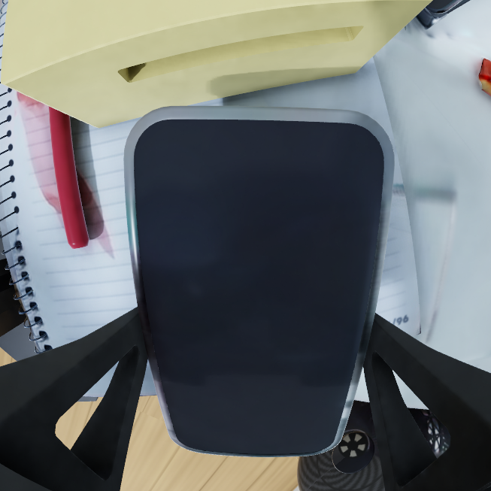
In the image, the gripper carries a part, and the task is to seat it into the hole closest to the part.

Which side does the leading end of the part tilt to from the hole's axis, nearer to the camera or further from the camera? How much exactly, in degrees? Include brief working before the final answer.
If it were straight, the part would be seen about 77° from end-on
It's seen about 86° from end-on
Its tail end leans 86 - 77 = 9° further from the camera, so its leading end points nearer to the camera
=> Nearer, 9 degrees

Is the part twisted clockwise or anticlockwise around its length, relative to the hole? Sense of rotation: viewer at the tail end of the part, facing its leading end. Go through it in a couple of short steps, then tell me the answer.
Across its leading end, its midline runs from (155, 107) to (364, 111)
Matched to the hole, that would run from (152, 106) to (360, 111)
So it's rolled about 6° anticlockwise
=> Anticlockwise

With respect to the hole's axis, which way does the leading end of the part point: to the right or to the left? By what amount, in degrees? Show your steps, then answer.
Leading end at (259, 107)
50 mm back along its center line: (256, 274)
If it were straight, that would be at (300, 280)
The difference has a component of 42.6 px to the left
At about 3.4 px/mm, that's 42.6 / 3.4 = 12.5 mm
Its tail end leans asin(12.5 / 50) = 14° that way, so its leading end points to the right
=> Right, 14 degrees

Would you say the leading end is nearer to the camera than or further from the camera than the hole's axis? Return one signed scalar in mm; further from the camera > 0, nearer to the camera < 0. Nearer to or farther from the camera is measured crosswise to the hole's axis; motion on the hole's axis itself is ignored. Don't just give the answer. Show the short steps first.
Leading end at (259, 107), hole at (244, 49)
Gap along the axis ≈ 20.4 mm
Pushed straight in, it lands at (244, 42)
Its miss has a component of 6.3 px nearer to the camera
Scale that way ≈ 1.36 px/mm
Offset = 6.3 / 1.36 = 4.6 mm
=> -4.6
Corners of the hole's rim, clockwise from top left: (116, 70), (365, 25), (352, 40), (128, 83)
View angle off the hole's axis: 66 degrees
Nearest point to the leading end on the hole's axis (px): (259, 110)
